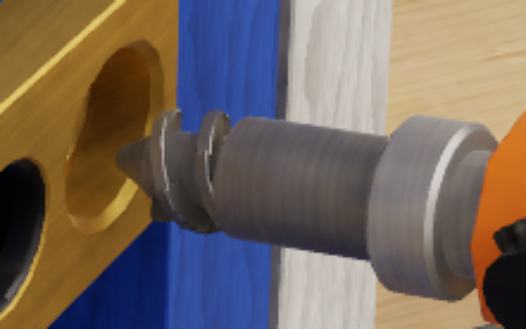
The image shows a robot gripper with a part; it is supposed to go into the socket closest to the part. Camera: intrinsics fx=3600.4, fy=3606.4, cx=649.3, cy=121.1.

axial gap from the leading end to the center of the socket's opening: 1.5 mm
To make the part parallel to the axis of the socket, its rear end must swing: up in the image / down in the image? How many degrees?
down, 7.0°
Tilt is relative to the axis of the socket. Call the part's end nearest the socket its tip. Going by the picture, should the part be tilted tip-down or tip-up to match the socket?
tip-up
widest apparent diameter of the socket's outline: 183 px
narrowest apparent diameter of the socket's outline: 75 px
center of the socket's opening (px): [112, 135]
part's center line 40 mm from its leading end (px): [487, 216]
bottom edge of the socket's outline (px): [84, 223]
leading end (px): [119, 157]
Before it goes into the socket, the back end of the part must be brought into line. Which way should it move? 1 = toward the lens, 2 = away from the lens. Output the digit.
2
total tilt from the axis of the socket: 9.7°
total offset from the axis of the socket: 1.9 mm
